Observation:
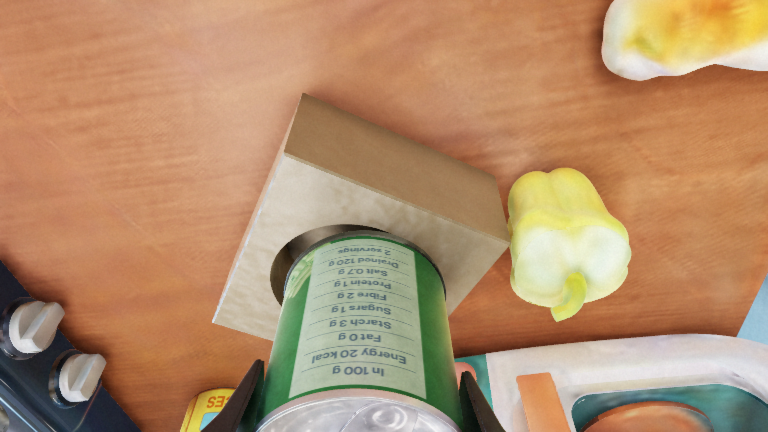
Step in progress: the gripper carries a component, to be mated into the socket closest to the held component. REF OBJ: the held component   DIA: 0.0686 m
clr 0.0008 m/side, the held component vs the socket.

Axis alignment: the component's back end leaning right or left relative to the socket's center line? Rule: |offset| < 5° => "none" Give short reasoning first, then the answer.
Leading end at [365, 296]
50 mm back along its center line: [361, 391]
If it were straight, that would be at [357, 401]
The difference has a component of 2.5 px right
At about 2.85 px/mm, that's 2.5 / 2.85 = 0.9 mm
Its back end leans asin(0.9 / 50) = 1° that way, so its leading end points left
So: none
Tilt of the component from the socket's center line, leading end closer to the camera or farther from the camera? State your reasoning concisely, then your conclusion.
Leading end at [365, 296]
50 mm back along its center line: [361, 391]
If it were straight, that would be at [357, 401]
The difference has a component of 9.1 px closer to the camera
At about 1.61 px/mm, that's 9.1 / 1.61 = 5.7 mm
Its back end leans asin(5.7 / 50) = 7° that way, so its leading end points farther from the camera
So: farther
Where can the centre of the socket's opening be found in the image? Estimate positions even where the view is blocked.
[351, 286]
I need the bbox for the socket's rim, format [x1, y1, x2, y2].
[270, 224, 431, 337]
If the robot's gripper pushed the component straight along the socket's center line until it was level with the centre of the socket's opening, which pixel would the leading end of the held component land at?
[366, 287]
